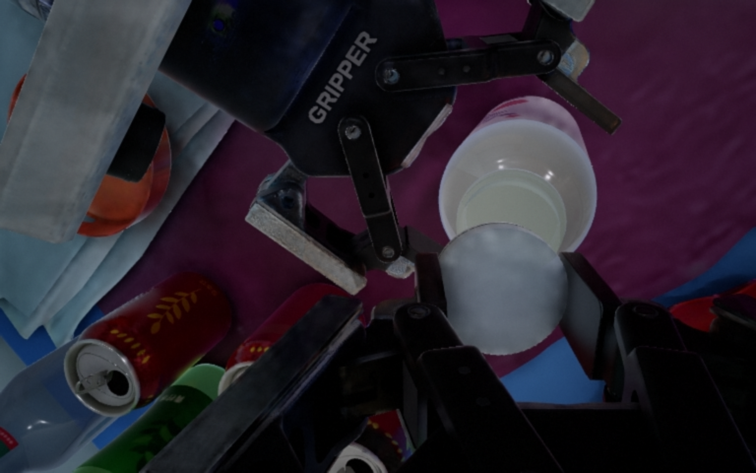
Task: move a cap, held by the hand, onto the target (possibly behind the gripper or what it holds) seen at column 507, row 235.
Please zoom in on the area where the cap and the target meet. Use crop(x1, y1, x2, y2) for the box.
crop(340, 120, 620, 400)
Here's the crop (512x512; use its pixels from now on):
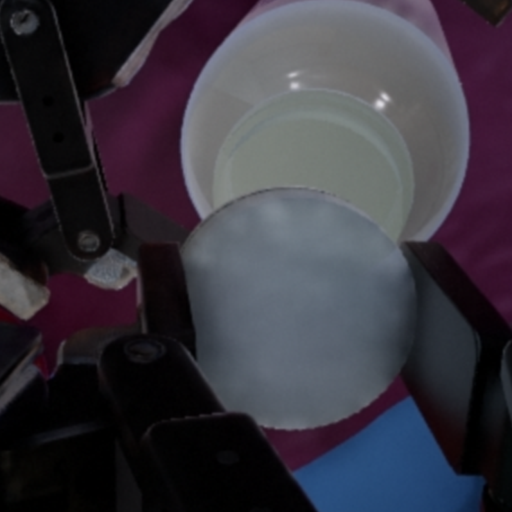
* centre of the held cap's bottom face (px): (284, 298)
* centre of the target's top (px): (306, 210)
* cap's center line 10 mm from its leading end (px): (293, 316)
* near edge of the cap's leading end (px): (300, 184)
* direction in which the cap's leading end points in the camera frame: [0.06, -0.21, 0.97]
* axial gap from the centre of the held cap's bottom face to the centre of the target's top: 23.5 mm
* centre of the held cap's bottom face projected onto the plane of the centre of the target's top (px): (292, 250)

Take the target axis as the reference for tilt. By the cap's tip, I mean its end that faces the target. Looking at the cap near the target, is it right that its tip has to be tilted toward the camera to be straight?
Yes

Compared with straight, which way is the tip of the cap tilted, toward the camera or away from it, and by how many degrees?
Away from the camera, 7.3°

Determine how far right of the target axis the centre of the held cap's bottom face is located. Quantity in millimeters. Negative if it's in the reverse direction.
-1.1

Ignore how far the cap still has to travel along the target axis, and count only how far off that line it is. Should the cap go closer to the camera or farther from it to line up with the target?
Closer

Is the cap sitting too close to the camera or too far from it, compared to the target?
Too far

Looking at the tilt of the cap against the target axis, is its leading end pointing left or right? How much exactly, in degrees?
left, 11.1 deg

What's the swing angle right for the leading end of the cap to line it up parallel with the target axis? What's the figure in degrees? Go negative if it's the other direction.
11.1
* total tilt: 13.3 deg
